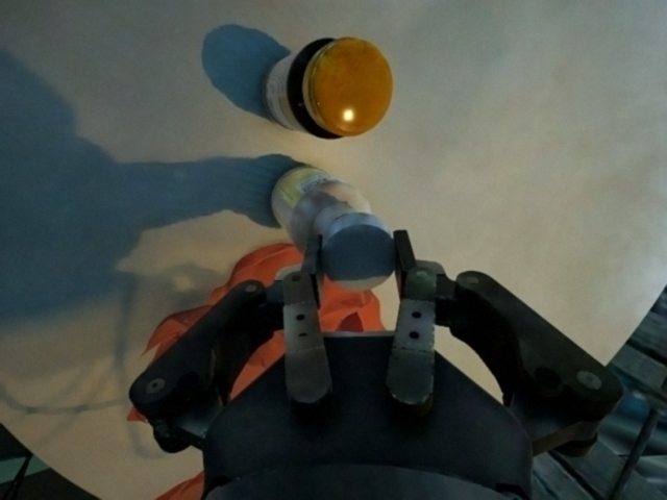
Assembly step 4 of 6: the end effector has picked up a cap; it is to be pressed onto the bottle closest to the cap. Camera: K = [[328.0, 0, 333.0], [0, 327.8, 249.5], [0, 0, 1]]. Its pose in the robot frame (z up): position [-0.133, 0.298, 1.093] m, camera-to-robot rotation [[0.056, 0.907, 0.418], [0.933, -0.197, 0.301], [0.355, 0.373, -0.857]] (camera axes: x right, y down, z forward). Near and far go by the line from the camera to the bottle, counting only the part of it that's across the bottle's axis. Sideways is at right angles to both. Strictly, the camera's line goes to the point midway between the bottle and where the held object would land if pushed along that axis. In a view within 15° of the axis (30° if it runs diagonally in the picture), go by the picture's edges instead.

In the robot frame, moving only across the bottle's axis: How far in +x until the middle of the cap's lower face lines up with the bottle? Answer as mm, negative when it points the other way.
-0.1

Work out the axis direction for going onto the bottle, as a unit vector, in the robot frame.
[0.00, 0.00, -1.00]

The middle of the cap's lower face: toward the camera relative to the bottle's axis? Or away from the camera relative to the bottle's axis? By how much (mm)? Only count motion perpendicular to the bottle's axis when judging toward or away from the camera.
0.0 mm

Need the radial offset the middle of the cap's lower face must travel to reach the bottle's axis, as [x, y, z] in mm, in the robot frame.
[-0.1, 0.1, 0.0]

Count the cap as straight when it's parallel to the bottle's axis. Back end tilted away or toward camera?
toward

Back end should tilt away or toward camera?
away

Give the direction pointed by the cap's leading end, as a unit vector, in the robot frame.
[-0.06, 0.32, -0.95]

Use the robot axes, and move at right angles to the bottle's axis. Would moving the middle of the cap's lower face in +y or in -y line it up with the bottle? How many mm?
+y, 0.1 mm

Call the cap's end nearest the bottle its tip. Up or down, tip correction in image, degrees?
Down 16°

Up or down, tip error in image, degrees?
Up 16°

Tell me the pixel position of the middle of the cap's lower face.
(356, 245)

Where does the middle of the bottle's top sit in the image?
(348, 238)

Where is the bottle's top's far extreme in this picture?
(365, 253)

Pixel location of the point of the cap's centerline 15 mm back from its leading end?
(359, 259)

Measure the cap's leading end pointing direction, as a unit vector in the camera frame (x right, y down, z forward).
[-0.04, -0.47, 0.88]

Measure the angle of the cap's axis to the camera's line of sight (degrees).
28 degrees

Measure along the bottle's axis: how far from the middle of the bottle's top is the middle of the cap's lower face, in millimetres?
11.2 mm

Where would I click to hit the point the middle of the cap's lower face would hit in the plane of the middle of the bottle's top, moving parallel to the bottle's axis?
(348, 238)
